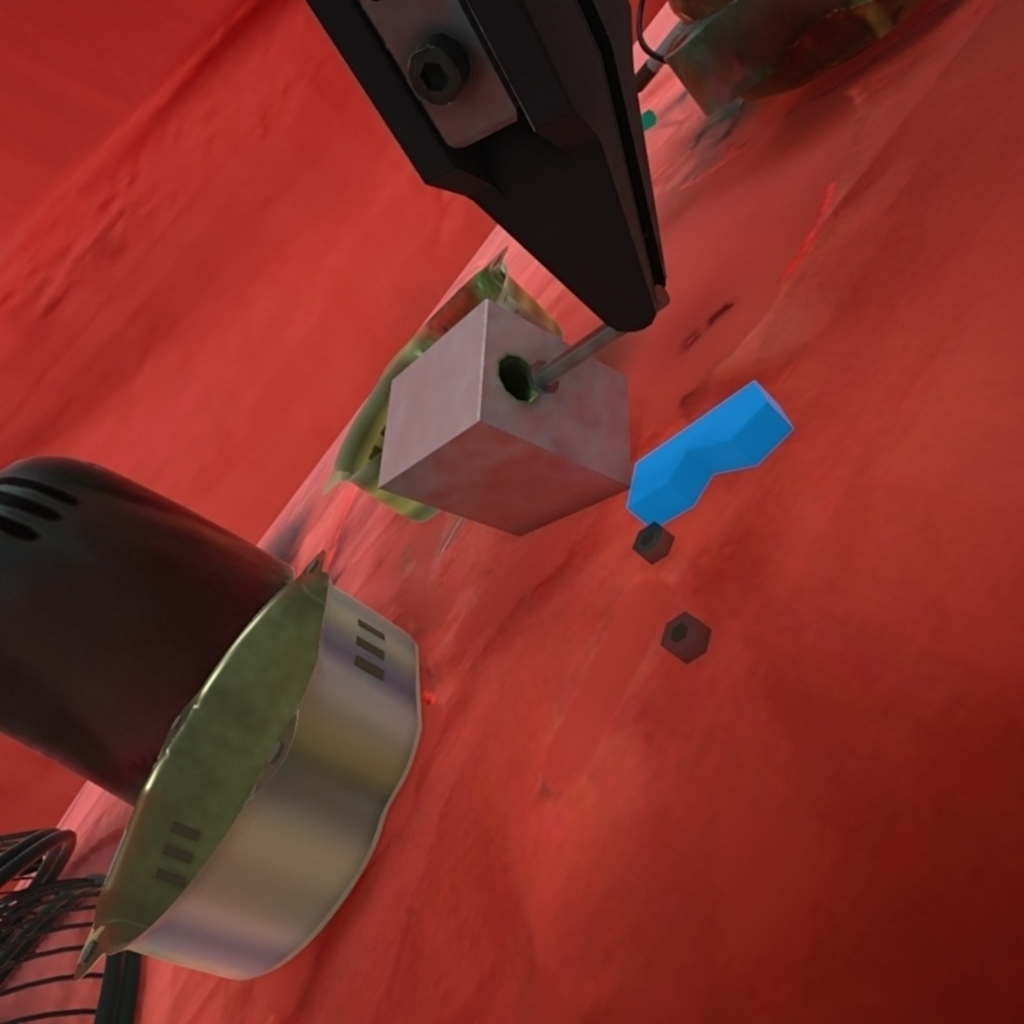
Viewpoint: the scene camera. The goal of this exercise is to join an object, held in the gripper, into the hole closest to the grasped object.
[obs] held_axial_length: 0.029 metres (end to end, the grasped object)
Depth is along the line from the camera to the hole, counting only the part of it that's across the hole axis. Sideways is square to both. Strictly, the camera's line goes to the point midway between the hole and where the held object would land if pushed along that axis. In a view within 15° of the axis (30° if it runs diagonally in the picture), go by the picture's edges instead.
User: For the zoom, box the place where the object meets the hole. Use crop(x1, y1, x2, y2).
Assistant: crop(430, 280, 640, 490)
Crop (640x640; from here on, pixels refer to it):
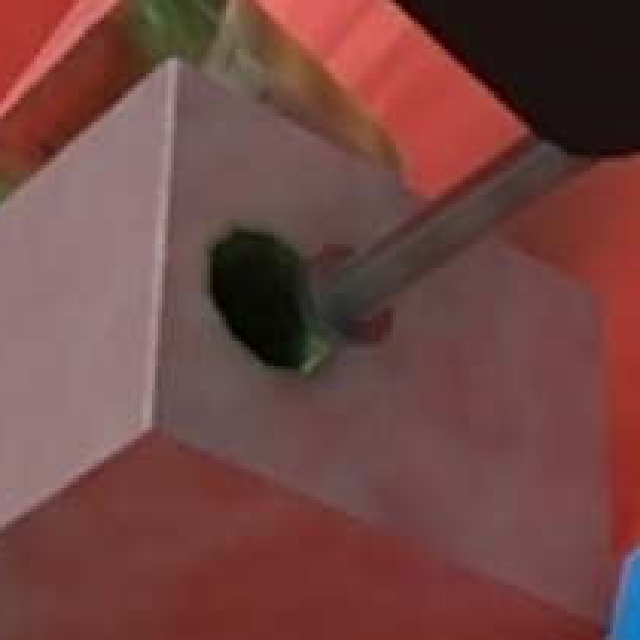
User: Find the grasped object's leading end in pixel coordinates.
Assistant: [325, 312]
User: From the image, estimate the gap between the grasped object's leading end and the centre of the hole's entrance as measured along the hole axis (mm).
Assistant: 2.4
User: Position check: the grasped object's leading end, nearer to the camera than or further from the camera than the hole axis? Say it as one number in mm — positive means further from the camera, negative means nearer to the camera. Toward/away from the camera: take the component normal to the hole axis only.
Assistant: +0.6
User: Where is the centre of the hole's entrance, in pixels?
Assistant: [270, 299]
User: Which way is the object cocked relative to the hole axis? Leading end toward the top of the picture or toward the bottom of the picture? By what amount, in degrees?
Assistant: 0.8 degrees down
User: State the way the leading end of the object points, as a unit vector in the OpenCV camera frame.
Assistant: [-0.60, 0.30, 0.75]
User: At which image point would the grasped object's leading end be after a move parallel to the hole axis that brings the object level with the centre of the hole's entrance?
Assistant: [298, 330]
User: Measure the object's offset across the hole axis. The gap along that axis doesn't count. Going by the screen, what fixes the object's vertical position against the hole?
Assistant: Bring it higher
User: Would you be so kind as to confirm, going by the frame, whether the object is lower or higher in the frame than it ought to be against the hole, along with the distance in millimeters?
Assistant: Lower, 2.3 mm
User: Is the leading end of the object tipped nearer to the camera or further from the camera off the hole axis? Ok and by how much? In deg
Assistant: 1.5 degrees further
